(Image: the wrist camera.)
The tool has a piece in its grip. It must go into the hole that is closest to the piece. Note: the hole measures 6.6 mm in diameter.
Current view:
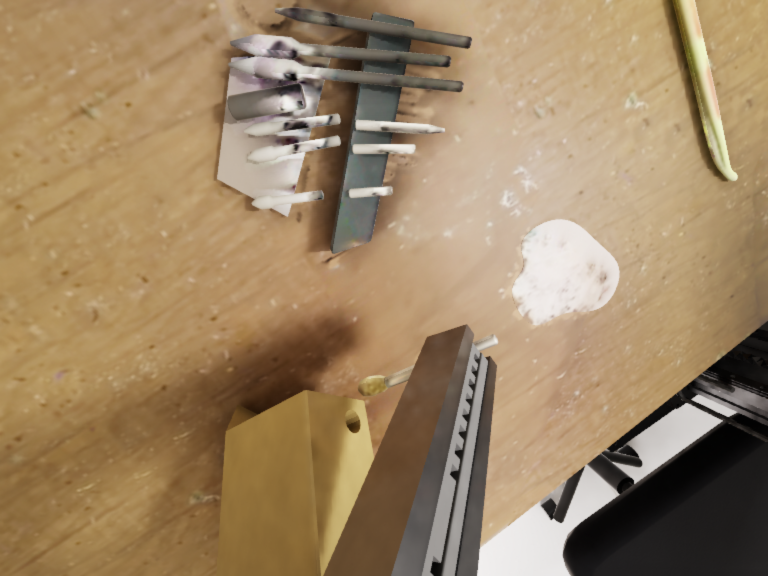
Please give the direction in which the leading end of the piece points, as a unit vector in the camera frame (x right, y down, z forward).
[-0.77, 0.44, 0.46]
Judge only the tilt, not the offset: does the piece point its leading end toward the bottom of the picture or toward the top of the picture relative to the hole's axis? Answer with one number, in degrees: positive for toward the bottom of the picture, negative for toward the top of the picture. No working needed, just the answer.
-3
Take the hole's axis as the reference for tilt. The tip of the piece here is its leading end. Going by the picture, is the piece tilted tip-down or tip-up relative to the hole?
tip-up
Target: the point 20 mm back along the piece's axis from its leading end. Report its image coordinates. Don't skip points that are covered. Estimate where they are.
[412, 369]
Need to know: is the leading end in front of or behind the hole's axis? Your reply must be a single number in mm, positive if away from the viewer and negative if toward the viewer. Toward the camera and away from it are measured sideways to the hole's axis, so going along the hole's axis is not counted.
6.9
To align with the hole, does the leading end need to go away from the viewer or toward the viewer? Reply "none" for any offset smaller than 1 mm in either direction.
Toward
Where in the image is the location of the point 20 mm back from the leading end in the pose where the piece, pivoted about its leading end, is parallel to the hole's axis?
[413, 364]
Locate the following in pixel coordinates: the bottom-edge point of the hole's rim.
[357, 432]
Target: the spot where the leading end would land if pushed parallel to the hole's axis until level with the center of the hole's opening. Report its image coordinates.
[356, 391]
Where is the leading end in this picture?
[360, 390]
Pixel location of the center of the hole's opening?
[353, 421]
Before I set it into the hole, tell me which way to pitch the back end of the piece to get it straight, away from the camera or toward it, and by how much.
Away from the camera by 4°
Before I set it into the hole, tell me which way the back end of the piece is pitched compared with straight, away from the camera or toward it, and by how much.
Toward the camera by 4°
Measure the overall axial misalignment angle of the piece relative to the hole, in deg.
5 degrees
